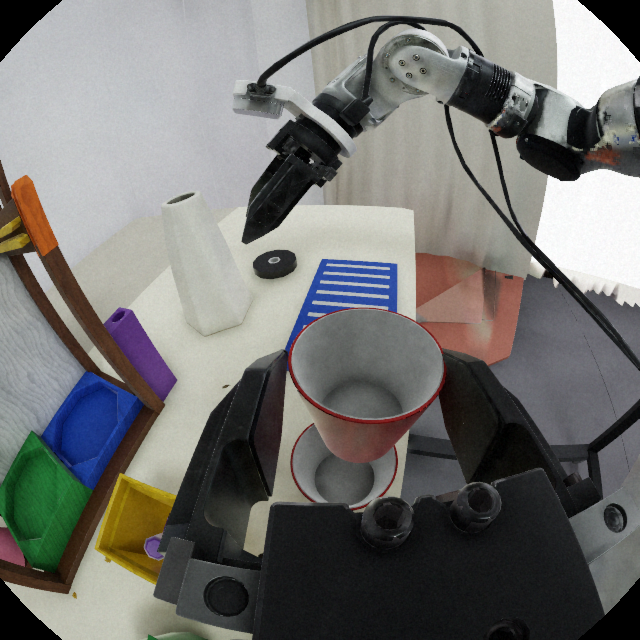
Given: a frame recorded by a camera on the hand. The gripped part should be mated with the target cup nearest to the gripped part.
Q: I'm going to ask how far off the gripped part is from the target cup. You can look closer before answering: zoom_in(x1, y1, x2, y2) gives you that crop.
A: zoom_in(220, 290, 480, 550)
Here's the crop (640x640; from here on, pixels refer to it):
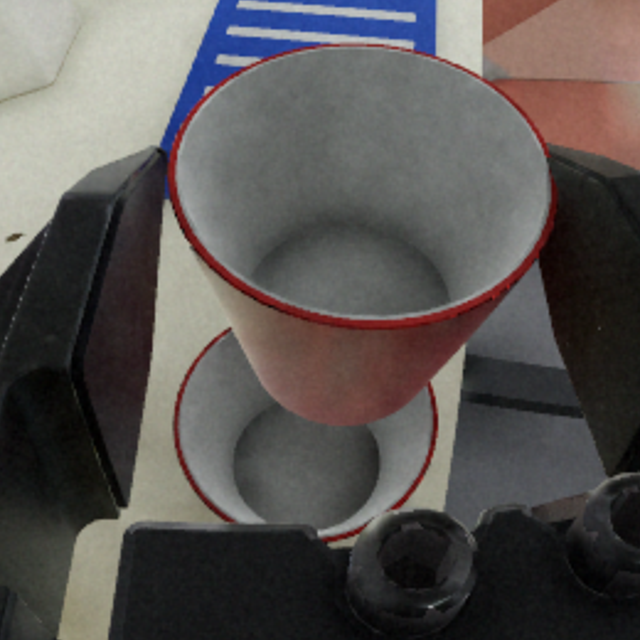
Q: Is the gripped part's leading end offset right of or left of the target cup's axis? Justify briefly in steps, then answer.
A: Lower end at (343, 342), target cup at (305, 417)
Gap along the axis ≈ 15.7 mm
Pushed straight in, it lands at (340, 373)
Its miss has a component of 32.9 px right
Scale that way ≈ 4.89 px/mm
Offset = 32.9 / 4.89 = 6.7 mm
Answer: Right
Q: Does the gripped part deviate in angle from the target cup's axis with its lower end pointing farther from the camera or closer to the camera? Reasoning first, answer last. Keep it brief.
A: If it were straight, the gripped part would be seen about 25° from end-on
It's seen about 30° from end-on
Its top leans 30 - 25 = 5° farther from the camera, so its lower end points closer to the camera
Answer: Closer
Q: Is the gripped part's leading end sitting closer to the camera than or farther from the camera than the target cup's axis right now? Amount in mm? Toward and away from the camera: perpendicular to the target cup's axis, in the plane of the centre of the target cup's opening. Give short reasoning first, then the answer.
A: Lower end at (343, 342), target cup at (305, 417)
Gap along the axis ≈ 15.7 mm
Pushed straight in, it lands at (340, 373)
Its miss has a component of 44.0 px farther from the camera
Scale that way ≈ 4.42 px/mm
Offset = 44.0 / 4.42 = 10.0 mm
Answer: Farther, 10.0 mm
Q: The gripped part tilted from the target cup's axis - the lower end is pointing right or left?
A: Left
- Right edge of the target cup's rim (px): (430, 417)
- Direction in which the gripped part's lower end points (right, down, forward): [0.04, 0.79, 0.62]
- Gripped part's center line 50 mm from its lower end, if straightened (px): (354, 180)
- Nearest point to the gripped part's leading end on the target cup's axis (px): (304, 389)
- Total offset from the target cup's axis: 12.0 mm
